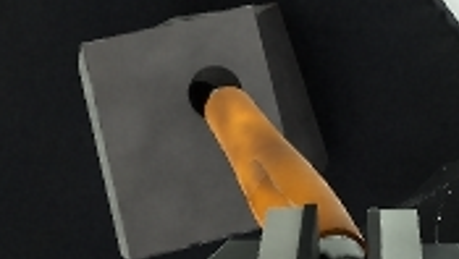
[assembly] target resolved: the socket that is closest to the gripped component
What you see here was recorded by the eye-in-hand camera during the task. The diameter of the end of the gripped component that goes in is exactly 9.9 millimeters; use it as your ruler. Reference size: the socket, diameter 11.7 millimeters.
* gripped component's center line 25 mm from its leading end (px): [233, 117]
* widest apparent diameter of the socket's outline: 55 px
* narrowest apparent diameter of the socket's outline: 54 px
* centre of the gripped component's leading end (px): [217, 94]
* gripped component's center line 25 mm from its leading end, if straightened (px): [231, 83]
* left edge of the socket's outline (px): [188, 92]
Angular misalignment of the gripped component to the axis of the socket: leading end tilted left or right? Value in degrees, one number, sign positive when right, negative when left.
-1
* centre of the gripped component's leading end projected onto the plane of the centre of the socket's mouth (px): [216, 94]
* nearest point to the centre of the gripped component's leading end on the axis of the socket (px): [216, 92]
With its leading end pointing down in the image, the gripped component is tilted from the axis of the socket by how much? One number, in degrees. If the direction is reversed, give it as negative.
-15
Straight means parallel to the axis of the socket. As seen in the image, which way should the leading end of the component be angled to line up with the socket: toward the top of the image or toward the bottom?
bottom
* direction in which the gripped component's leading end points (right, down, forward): [-0.14, -0.07, 0.99]
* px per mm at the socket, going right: 4.6
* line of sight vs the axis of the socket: 8 degrees
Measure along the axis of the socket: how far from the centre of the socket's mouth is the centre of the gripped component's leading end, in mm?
Hard to tell when looking along the axis: about 0 to 25 mm. A look from the side would settle it.
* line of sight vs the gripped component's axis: 13 degrees
